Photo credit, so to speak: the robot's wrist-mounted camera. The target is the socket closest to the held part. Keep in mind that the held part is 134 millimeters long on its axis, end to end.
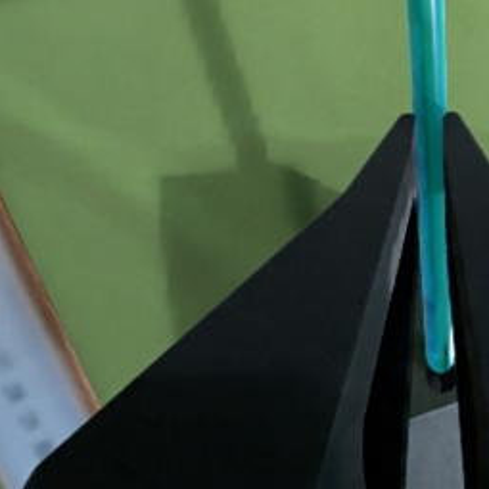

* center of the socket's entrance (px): (441,376)
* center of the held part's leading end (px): (440,358)
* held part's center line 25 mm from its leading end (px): (436,281)
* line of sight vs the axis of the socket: 45 degrees
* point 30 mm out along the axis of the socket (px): (438,257)
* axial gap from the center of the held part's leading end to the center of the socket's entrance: 2.9 mm
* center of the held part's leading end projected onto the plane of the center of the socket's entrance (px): (440,369)
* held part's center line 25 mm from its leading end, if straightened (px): (437,261)
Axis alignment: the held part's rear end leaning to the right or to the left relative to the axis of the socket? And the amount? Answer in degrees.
left, 1 degree
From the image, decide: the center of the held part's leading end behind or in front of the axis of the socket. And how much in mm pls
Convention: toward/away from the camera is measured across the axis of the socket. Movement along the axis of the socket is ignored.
behind, 1.8 mm
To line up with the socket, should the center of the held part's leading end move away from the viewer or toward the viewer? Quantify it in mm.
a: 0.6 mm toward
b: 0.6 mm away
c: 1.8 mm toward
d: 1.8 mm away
c
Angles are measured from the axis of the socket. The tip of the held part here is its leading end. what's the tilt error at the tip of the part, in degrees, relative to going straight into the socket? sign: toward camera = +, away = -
-13°
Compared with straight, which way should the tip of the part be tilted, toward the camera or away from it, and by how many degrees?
Toward the camera, 13°
